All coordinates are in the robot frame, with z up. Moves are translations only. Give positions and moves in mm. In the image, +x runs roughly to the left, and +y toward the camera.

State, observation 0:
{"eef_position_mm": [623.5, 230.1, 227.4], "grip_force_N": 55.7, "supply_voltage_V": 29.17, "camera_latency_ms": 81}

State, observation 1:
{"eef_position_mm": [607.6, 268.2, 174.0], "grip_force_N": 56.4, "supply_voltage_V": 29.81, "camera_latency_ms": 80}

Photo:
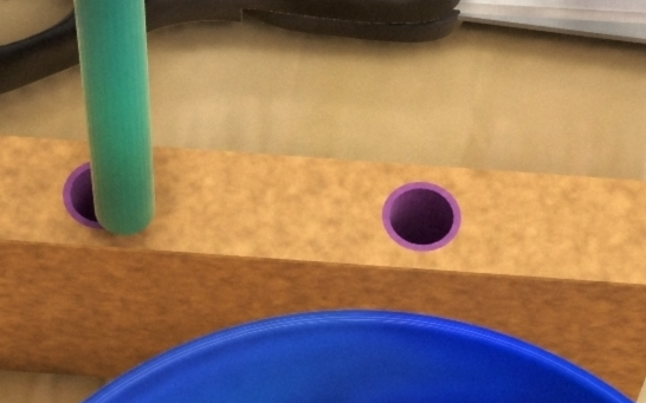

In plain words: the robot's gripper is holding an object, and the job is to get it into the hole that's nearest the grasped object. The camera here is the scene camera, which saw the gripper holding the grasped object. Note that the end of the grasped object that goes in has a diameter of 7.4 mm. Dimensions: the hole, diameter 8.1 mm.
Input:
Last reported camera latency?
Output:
80 ms
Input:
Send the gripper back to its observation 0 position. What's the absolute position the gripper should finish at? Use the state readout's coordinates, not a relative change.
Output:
[623.5, 230.1, 227.4]
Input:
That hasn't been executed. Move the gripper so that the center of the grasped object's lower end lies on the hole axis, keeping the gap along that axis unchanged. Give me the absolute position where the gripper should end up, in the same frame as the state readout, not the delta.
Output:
[610.9, 264.1, 174.0]
